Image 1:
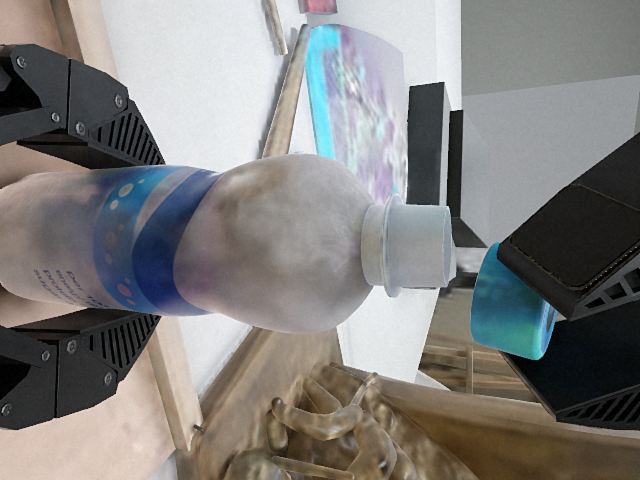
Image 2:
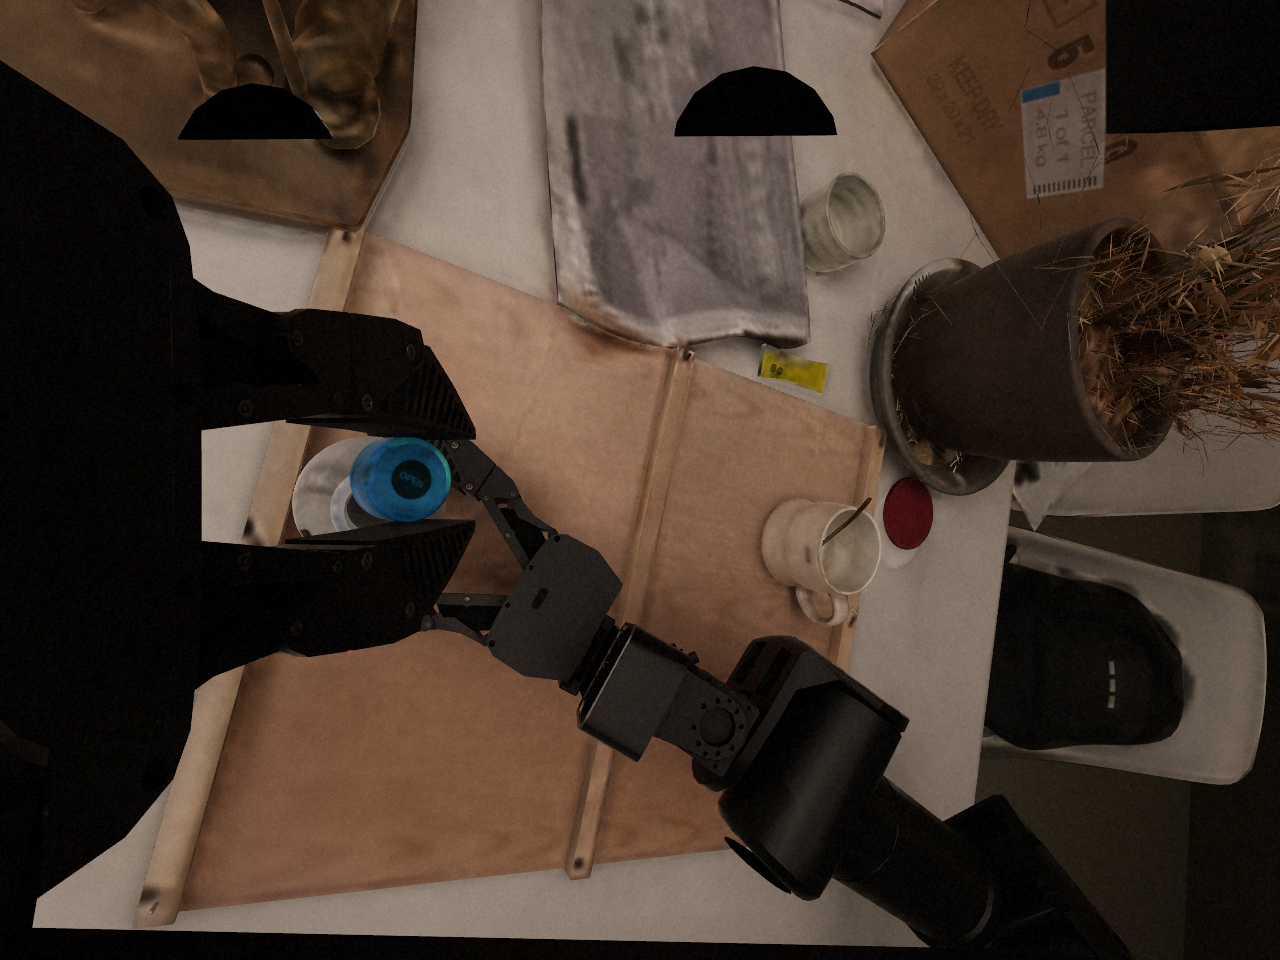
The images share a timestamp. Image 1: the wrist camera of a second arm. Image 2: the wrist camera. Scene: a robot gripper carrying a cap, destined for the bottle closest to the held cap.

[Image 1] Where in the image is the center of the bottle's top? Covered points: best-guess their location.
[447, 246]
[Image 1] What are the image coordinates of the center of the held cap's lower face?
[487, 292]
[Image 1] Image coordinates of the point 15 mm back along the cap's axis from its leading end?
[544, 305]
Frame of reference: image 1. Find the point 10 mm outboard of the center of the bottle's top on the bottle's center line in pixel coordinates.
[482, 247]
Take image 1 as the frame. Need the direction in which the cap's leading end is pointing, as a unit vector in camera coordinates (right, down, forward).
[-0.78, -0.16, 0.61]
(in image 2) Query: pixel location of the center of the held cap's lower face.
[394, 478]
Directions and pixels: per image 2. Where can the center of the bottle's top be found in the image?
[377, 511]
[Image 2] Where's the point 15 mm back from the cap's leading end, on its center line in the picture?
[409, 479]
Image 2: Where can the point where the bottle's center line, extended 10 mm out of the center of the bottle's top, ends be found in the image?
[378, 512]
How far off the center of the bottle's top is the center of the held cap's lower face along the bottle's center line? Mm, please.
11.6 mm
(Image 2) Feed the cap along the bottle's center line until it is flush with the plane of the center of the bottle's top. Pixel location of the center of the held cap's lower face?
[391, 478]
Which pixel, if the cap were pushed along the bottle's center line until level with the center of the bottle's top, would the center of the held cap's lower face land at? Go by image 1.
[447, 289]
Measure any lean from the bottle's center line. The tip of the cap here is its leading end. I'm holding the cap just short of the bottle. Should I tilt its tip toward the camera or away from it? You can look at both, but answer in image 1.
Toward the camera.
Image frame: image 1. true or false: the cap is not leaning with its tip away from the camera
false
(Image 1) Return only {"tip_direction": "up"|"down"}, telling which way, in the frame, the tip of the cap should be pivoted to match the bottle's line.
{"tip_direction": "down"}
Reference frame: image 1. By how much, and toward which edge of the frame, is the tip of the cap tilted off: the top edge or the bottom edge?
9° toward the top edge
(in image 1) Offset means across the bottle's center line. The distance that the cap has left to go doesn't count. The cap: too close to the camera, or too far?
Too far
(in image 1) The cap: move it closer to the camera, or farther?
Closer
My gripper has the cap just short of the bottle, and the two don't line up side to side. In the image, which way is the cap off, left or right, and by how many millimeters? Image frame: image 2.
Right, 5.2 mm
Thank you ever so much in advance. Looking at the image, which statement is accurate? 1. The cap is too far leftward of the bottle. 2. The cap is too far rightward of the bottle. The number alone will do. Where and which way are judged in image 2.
2
